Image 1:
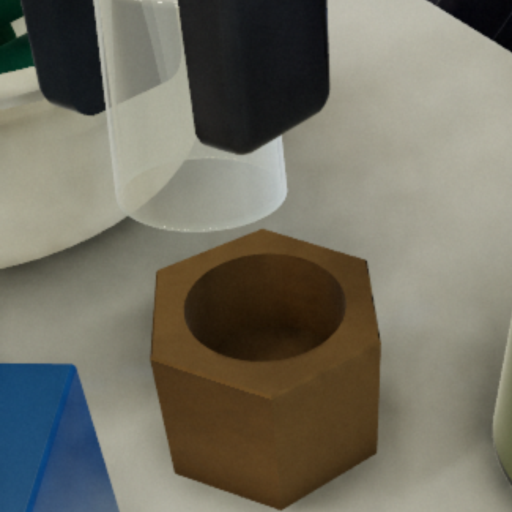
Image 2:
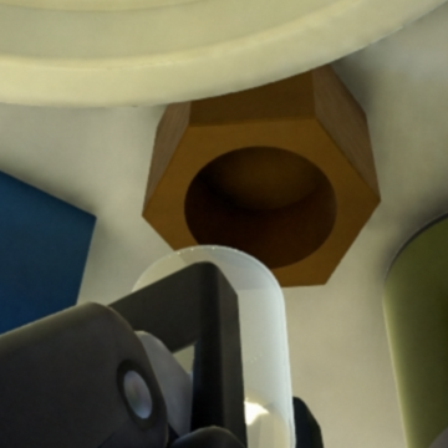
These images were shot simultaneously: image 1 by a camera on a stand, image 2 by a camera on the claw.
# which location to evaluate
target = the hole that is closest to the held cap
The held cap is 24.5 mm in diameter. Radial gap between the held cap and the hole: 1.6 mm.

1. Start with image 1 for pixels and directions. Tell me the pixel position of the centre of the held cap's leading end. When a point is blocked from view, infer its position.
[203, 192]
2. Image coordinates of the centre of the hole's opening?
[266, 304]
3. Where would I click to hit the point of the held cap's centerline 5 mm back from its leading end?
[200, 161]
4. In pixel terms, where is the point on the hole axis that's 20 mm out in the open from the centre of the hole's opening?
[258, 213]
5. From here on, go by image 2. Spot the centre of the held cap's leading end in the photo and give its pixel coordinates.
[206, 312]
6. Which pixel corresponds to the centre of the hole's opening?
[260, 210]
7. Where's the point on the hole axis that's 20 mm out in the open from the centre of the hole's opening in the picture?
[260, 283]
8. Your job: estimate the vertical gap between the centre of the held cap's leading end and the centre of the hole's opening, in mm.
27.0 mm
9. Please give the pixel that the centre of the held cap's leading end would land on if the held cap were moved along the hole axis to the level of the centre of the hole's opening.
[213, 209]
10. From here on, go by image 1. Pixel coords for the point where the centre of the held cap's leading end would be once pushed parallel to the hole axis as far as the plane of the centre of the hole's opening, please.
[220, 320]
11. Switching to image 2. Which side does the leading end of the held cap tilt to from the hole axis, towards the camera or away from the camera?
Away
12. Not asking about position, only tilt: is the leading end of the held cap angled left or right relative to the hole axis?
Left
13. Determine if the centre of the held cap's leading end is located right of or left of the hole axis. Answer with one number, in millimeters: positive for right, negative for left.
-8.4
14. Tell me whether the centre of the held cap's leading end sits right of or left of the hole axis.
Left
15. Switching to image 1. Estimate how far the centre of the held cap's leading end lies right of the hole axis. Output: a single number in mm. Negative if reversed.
-7.9
